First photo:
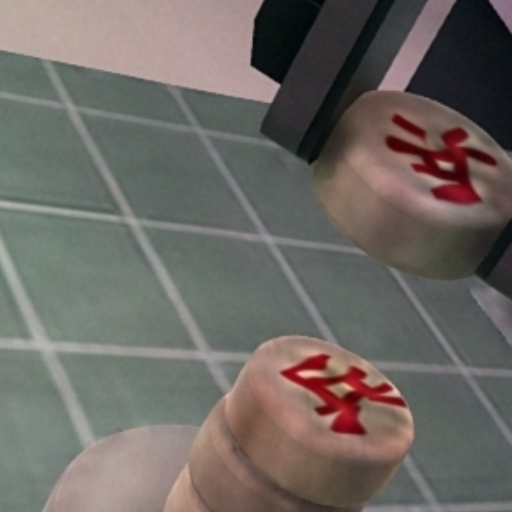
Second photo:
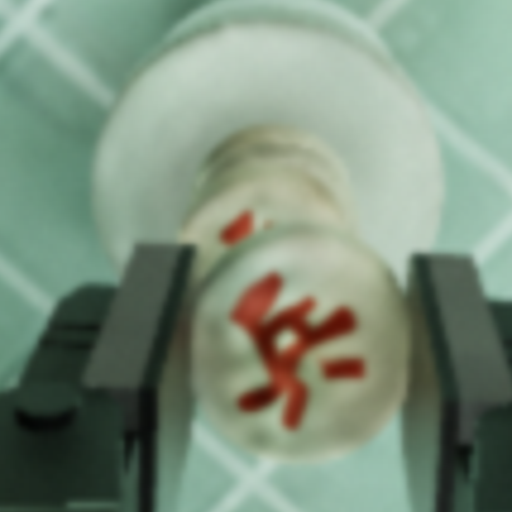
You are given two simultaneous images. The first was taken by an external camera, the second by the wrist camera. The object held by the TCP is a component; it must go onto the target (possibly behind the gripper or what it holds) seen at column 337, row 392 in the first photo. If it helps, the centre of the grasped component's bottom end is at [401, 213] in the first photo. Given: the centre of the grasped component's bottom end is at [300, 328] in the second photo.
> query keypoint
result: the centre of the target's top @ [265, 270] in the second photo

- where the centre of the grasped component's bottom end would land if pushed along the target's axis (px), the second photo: [300, 236]

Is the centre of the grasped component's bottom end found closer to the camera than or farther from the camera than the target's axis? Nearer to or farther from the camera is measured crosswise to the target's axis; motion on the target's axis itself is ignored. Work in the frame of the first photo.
closer

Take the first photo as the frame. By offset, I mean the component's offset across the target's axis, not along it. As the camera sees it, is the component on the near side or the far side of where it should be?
the near side
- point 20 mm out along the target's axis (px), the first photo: [406, 280]
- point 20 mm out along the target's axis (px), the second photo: [261, 332]

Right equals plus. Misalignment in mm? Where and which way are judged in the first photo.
-4.9 mm
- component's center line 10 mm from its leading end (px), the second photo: [300, 354]
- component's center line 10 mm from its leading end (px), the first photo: [437, 153]

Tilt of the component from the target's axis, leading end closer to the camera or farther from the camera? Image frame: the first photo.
farther

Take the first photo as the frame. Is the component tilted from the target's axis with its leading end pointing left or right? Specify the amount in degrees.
0 deg
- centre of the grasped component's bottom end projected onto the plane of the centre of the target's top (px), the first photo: [295, 389]

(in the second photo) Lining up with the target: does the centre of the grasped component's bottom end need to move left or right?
left

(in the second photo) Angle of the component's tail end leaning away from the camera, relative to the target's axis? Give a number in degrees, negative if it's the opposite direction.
-8

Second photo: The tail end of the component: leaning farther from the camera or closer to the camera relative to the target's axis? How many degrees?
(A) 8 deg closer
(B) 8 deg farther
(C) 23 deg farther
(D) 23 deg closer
A
